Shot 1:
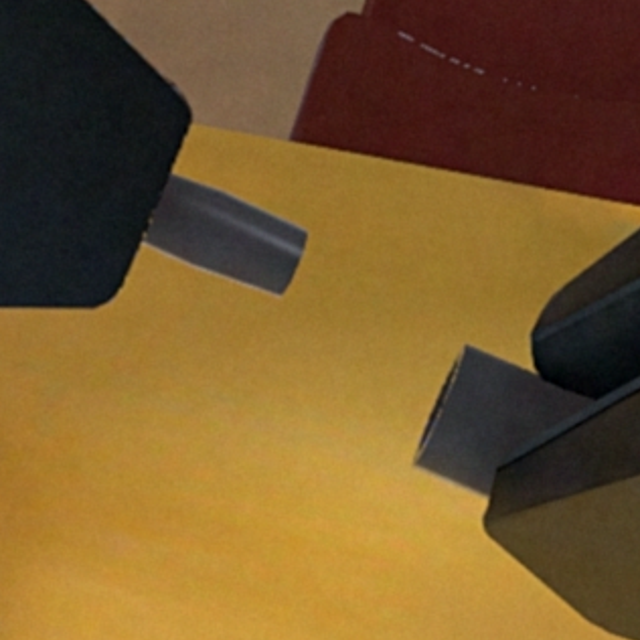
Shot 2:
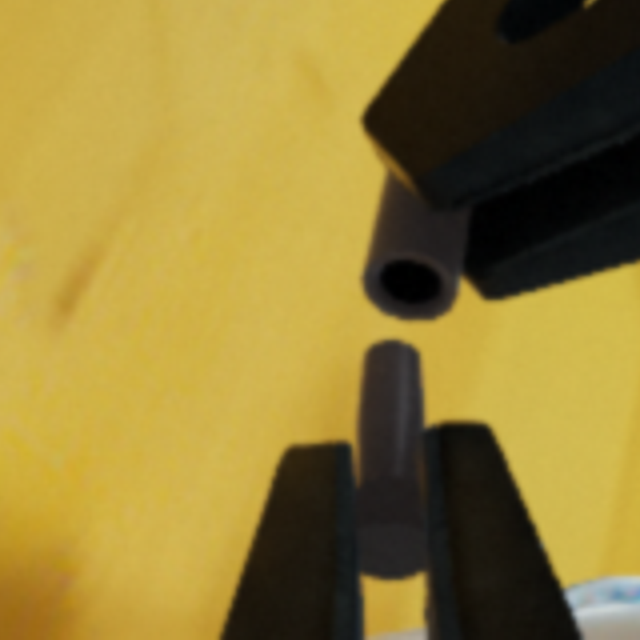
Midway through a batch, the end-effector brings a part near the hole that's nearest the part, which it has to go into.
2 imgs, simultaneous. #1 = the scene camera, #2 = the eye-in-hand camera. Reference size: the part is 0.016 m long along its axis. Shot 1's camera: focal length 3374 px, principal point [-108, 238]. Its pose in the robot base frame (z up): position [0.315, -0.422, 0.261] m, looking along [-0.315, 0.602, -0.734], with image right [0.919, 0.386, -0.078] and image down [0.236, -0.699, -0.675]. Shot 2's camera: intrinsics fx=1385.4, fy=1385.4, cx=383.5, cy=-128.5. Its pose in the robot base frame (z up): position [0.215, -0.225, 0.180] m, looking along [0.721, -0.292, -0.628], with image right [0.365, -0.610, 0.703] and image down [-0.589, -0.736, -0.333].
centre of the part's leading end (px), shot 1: [293, 263]
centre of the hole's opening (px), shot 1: [439, 406]
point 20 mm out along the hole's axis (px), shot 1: [149, 279]
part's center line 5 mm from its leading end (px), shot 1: [220, 234]
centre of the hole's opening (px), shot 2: [410, 286]
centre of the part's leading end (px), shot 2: [391, 359]
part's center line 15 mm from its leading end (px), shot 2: [390, 538]
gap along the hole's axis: 12.0 mm
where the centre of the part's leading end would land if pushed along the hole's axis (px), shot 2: [415, 248]
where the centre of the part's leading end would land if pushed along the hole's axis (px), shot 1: [469, 339]
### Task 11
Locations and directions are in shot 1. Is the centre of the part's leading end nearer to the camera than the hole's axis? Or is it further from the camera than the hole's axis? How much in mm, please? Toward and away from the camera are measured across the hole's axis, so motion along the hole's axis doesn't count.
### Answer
nearer, 0.4 mm
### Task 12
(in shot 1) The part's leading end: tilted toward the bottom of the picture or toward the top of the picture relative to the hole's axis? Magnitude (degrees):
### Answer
up, 2 deg
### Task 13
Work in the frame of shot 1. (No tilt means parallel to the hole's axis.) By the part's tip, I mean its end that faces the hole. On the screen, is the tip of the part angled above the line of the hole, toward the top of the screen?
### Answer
Yes
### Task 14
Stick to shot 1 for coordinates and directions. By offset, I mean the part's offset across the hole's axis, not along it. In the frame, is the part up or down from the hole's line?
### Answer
It's up from the line in the frame.
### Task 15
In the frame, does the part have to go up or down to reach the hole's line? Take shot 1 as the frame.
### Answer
It has to go down in the frame.
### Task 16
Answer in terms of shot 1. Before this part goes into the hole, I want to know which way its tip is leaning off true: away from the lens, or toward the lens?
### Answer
Away from the lens
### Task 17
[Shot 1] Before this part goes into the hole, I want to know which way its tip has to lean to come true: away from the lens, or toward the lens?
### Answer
Toward the lens
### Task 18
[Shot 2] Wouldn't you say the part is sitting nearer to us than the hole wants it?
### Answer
Yes
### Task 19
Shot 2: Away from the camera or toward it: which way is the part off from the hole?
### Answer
toward
